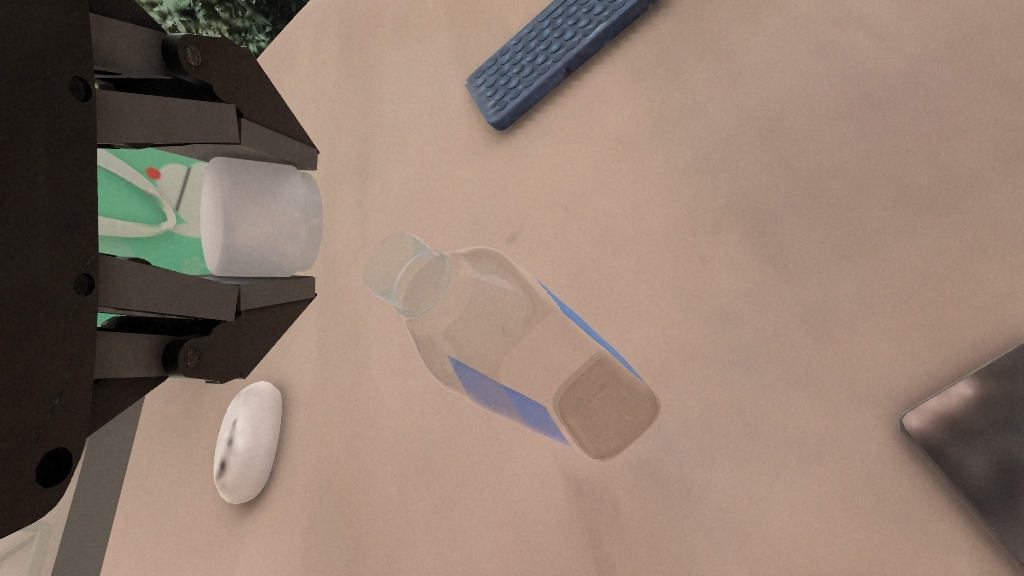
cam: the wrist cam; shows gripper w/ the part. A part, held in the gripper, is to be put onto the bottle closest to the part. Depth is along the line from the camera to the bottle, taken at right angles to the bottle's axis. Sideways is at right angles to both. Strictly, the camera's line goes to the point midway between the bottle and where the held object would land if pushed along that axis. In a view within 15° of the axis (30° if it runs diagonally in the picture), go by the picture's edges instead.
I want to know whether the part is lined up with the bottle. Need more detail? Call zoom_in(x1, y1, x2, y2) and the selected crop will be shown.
zoom_in(140, 110, 470, 440)
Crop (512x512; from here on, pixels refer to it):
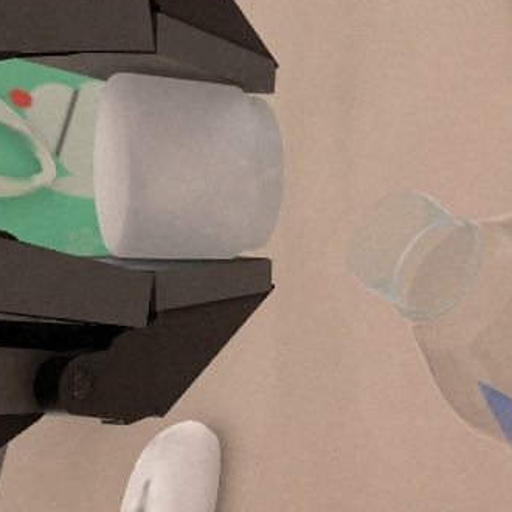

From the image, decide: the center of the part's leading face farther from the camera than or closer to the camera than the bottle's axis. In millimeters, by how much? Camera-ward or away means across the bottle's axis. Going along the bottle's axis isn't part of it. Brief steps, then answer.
Leading end at x=256, y=174, bottle at x=391, y=238
Gap along the axis ≈ 40.9 mm
Pushed straight on, it lands at x=404, y=268
Its miss has a component of 27.9 px closer to the camera
Scale that way ≈ 2.55 px/mm
Offset = 27.9 / 2.55 = 10.9 mm
=> Closer, 10.9 mm

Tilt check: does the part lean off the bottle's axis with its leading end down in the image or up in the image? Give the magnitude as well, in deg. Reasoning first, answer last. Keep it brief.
Leading end at x=256, y=174
20 mm back along its center line: x=139, y=166
If it were straight, that would be at x=160, y=114
The difference has a component of 56.6 px down in the image
At about 5.83 px/mm, that's 56.6 / 5.83 = 9.7 mm
Its tail end leans asin(9.7 / 20) = 29° that way, so its leading end points up in the image
=> Up, 29°

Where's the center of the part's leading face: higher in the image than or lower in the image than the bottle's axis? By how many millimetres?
Lower, 4.2 mm

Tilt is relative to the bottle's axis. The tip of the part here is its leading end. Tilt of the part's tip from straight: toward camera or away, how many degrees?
Toward, 3°

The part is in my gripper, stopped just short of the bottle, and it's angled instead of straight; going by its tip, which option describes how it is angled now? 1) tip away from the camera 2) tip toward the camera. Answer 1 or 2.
2
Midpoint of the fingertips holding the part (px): x=206, y=174
